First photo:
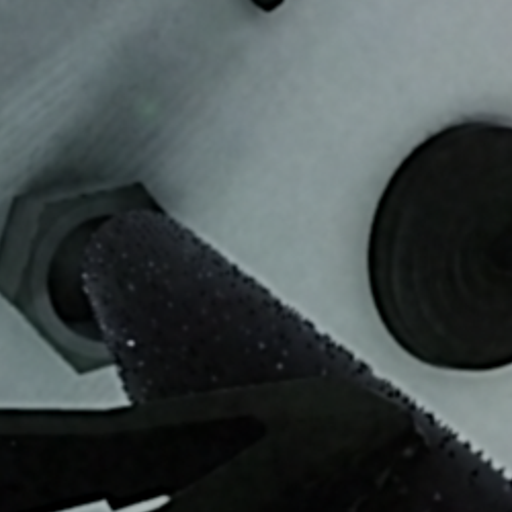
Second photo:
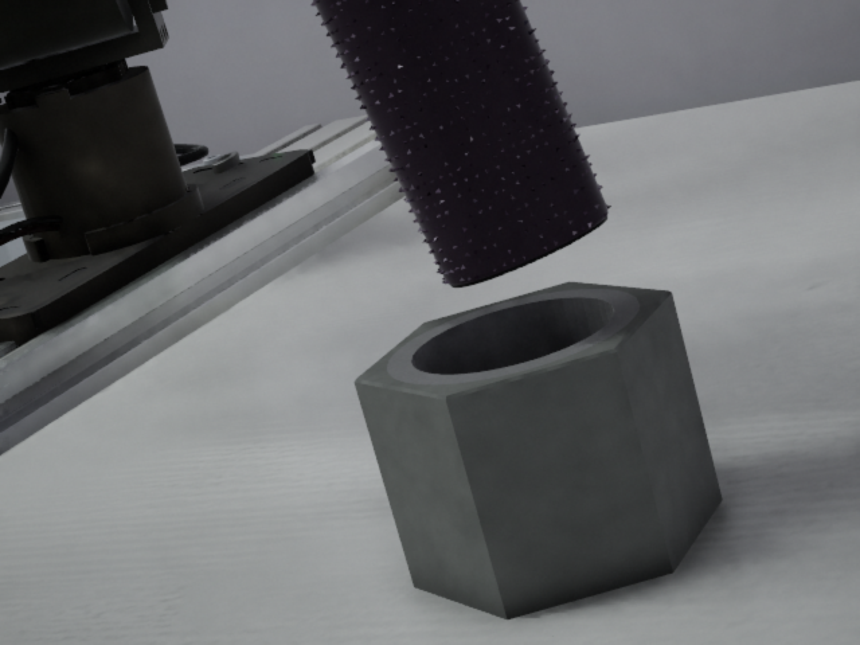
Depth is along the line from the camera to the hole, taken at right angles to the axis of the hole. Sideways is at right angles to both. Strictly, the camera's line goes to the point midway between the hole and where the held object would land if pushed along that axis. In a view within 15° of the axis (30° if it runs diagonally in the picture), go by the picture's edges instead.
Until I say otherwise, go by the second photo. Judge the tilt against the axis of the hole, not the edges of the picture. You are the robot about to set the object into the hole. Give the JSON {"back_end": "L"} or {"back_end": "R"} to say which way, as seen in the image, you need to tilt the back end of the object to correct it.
{"back_end": "R"}

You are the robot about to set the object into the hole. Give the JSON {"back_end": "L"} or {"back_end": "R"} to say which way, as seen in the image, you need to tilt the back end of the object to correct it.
{"back_end": "R"}

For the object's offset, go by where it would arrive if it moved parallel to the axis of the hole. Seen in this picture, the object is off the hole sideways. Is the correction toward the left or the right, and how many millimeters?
Toward the left, 7.6 mm

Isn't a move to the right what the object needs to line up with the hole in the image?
No

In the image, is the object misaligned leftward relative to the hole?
No

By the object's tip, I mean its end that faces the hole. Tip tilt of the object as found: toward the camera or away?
As found, the tip is tilted 6° toward the camera.

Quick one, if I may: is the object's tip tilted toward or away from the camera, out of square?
Toward

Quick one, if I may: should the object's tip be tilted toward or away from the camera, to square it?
Away

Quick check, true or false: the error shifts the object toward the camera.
True

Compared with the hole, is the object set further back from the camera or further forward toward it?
Further forward
